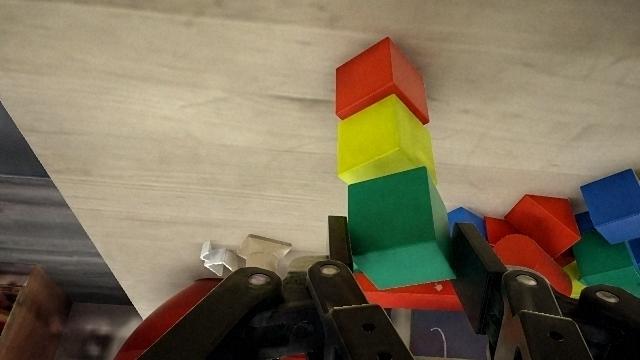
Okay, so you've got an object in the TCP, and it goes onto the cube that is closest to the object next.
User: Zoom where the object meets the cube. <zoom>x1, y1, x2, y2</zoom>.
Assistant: <zoom>300, 80, 520, 300</zoom>
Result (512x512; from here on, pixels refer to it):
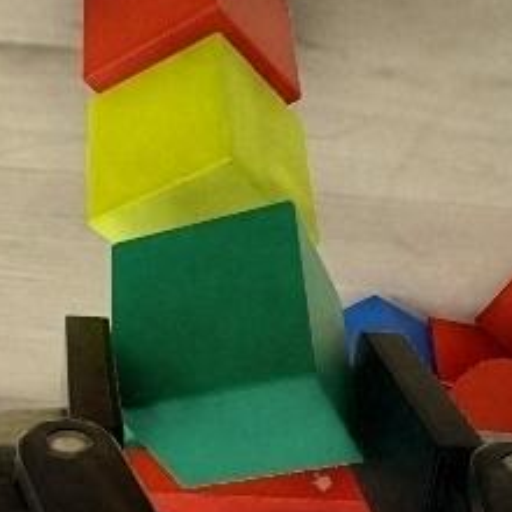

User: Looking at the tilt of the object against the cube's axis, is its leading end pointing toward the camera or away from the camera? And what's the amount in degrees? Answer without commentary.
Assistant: 0.5 degrees away

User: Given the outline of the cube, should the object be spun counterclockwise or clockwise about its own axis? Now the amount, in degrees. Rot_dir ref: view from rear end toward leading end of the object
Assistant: 13.5 degrees counterclockwise

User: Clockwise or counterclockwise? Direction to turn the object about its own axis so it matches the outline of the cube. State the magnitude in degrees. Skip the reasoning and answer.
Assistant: 13.5 degrees counterclockwise

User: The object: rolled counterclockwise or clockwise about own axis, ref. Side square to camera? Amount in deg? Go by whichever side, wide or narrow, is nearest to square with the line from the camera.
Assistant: 15.6 degrees counterclockwise

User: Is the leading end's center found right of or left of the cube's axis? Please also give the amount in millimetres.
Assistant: 3.4 mm right

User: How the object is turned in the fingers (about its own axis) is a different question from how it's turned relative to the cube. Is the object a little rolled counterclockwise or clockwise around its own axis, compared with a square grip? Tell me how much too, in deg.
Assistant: 28.3 degrees counterclockwise

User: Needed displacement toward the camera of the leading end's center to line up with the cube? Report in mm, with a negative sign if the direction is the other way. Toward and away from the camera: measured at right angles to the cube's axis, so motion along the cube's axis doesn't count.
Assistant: -6.3

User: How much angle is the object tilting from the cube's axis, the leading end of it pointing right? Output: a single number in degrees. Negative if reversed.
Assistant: 0.2
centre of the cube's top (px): (205, 236)
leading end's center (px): (228, 270)
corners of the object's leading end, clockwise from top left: (109, 242), (292, 196), (341, 297), (175, 332)
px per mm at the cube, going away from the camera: 3.4
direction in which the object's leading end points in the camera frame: [0.03, -0.81, 0.59]
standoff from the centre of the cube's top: 11.5 mm
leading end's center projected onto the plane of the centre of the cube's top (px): (223, 213)
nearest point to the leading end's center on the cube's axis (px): (209, 292)
